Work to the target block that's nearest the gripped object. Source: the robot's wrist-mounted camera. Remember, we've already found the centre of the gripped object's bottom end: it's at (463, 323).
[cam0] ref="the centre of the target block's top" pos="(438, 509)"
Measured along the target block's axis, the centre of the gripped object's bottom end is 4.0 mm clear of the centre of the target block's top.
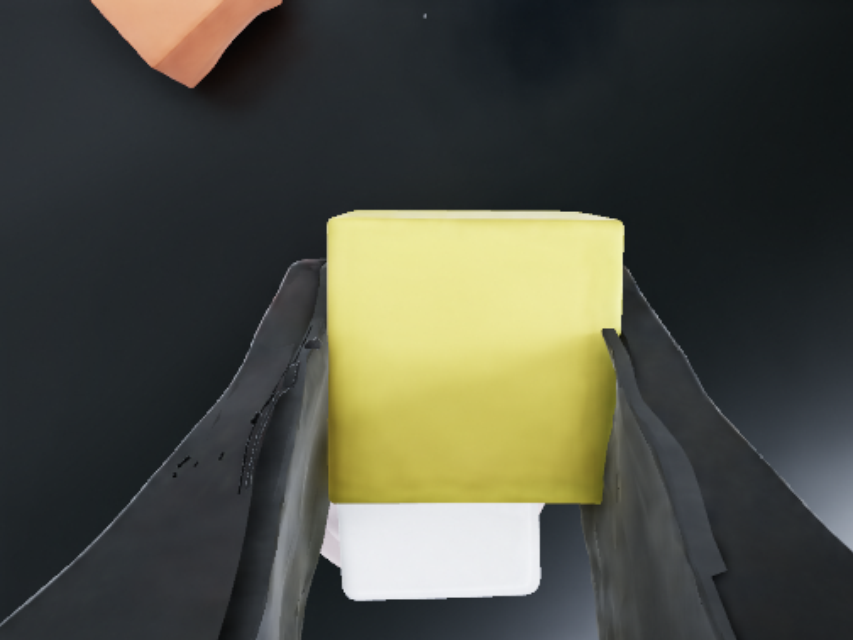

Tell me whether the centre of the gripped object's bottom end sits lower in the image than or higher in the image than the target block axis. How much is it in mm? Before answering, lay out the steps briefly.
Leading end at (463, 323), target block at (438, 509)
Gap along the axis ≈ 4.0 mm
Pushed straight on, it lands at (462, 320)
Its miss has a component of 189.5 px toward the top of the picture
Scale that way ≈ 6.01 px/mm
Offset = 189.5 / 6.01 = 31.5 mm
Answer: Higher, 31.5 mm

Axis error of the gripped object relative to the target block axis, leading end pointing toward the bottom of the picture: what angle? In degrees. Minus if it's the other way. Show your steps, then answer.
Leading end at (463, 323)
30 mm back along its center line: (472, 361)
If it were straight, that would be at (474, 353)
The difference has a component of 7.4 px toward the bottom of the picture
At about 8.09 px/mm, that's 7.4 / 8.09 = 0.9 mm
Its back end leans asin(0.9 / 30) = 2° that way, so its leading end points toward the top of the picture
Answer: -2

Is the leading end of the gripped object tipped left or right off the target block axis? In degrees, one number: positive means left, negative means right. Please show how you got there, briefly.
Leading end at (463, 323)
30 mm back along its center line: (472, 361)
If it were straight, that would be at (474, 353)
The difference has a component of 2.5 px left
At about 8.19 px/mm, that's 2.5 / 8.19 = 0.3 mm
Its back end leans asin(0.3 / 30) = 1° that way, so its leading end points right
Answer: -1

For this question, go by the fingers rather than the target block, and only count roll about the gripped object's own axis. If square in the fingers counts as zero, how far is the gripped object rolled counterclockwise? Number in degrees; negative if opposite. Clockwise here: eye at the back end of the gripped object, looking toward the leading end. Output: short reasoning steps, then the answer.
Across its leading end, its midline runs from (353, 322) to (573, 323)
Square in the fingers, that would run from (353, 320) to (573, 326)
So it's rolled about 1° counterclockwise
Answer: 1

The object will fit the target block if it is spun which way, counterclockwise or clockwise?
counterclockwise
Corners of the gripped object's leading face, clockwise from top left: (352, 209), (576, 211), (570, 432), (354, 431)
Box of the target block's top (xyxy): [333, 411, 539, 605]
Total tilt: 2°
